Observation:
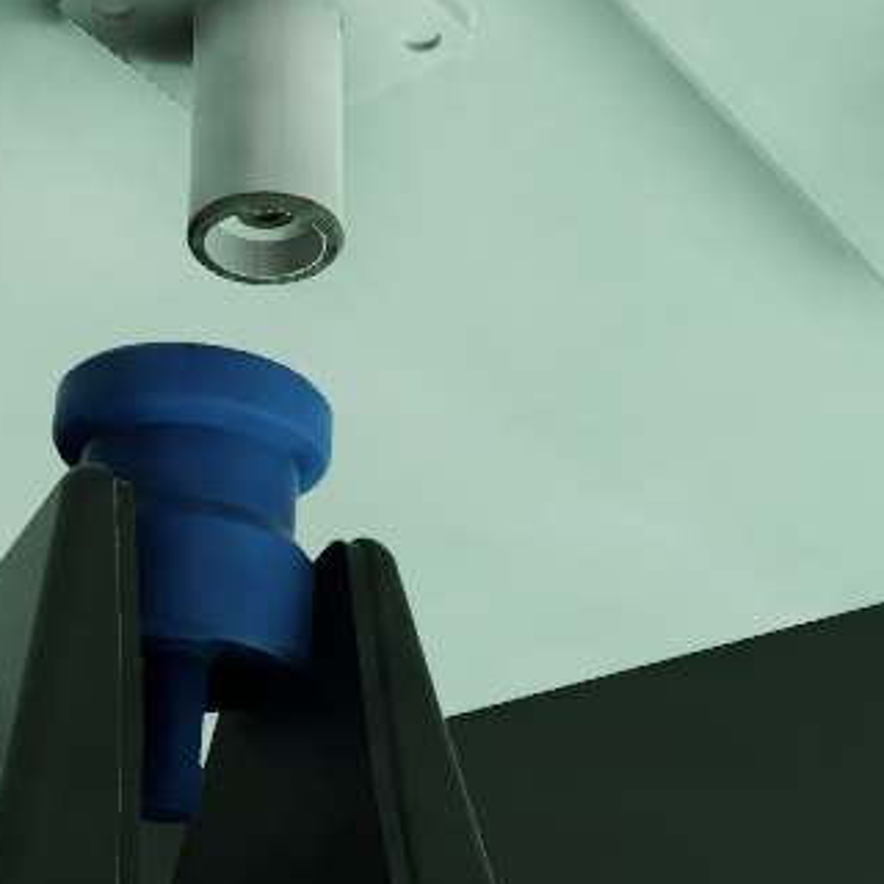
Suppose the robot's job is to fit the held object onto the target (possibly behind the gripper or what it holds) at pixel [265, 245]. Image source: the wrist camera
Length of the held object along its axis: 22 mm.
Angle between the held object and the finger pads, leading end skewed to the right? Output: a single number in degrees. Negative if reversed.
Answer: -0.5
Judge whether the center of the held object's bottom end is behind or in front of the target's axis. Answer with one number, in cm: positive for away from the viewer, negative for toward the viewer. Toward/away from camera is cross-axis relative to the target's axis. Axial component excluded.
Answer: 0.25
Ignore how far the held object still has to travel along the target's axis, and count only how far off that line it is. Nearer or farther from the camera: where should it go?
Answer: nearer
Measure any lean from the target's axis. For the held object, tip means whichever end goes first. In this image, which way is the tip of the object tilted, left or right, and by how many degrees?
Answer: Right, 3.0 degrees
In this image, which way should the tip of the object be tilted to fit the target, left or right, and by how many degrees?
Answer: Left, 3.0 degrees
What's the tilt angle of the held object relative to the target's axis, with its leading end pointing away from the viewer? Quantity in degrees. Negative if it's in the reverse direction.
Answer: -4.0
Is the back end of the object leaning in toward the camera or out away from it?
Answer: away
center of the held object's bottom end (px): (196, 400)
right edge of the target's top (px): (345, 247)
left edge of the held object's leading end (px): (56, 390)
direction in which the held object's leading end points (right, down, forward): [0.04, -0.91, 0.42]
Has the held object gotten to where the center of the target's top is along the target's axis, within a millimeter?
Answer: no
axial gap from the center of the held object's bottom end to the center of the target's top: 0.81 cm
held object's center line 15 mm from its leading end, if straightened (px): (189, 666)
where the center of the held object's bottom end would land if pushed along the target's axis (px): (199, 270)
